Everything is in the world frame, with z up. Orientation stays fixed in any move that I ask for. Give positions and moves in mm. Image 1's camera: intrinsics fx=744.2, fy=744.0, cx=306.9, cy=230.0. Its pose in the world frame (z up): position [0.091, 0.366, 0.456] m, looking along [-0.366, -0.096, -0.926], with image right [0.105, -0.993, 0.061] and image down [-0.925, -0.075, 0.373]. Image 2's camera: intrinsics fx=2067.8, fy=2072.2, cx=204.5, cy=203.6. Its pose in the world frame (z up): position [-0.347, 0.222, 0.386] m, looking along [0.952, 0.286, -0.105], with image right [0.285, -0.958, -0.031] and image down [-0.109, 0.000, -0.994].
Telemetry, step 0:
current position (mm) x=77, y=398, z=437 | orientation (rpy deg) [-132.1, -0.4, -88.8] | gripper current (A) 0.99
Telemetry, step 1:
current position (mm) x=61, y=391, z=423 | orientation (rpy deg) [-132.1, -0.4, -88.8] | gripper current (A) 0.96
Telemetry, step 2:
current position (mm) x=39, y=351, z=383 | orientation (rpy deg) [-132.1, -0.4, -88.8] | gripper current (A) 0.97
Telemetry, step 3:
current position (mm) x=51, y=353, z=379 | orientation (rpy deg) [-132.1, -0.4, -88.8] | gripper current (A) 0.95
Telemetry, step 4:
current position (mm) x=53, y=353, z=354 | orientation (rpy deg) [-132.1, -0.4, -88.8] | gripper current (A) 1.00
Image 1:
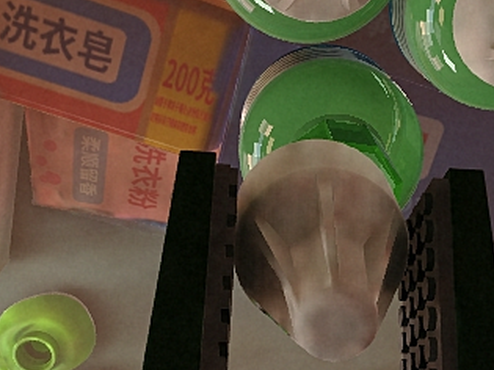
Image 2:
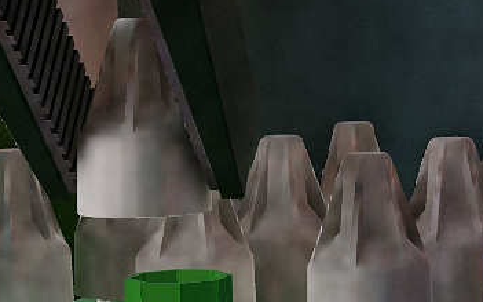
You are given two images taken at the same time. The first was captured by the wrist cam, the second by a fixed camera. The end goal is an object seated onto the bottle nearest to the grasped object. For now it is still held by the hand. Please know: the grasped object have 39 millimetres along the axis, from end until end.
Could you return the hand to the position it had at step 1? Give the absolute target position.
x=61, y=391, z=423
